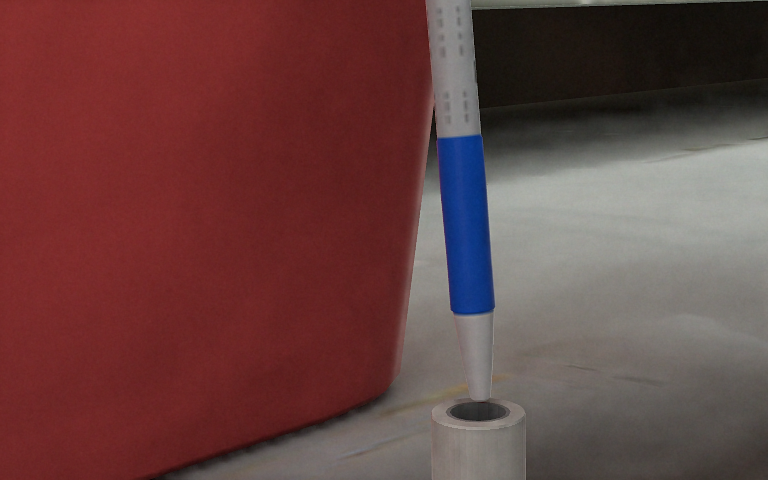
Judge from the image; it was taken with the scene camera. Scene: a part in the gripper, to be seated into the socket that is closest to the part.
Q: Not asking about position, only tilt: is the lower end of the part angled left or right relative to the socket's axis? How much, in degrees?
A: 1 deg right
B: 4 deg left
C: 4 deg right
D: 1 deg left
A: C
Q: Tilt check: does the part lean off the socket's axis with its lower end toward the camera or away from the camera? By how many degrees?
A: Toward, 4 deg
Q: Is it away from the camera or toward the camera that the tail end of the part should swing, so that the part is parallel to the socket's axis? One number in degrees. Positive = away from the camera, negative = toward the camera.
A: -4
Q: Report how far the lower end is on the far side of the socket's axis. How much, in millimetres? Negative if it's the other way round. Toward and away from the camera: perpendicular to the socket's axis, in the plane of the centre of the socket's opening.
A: -1.9
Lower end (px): [480, 400]
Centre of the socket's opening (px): [478, 411]
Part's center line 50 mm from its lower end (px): [463, 181]
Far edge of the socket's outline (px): [478, 403]
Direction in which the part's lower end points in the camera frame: [0.09, 0.99, 0.11]
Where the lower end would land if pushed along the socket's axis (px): [480, 414]
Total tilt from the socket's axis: 6 deg
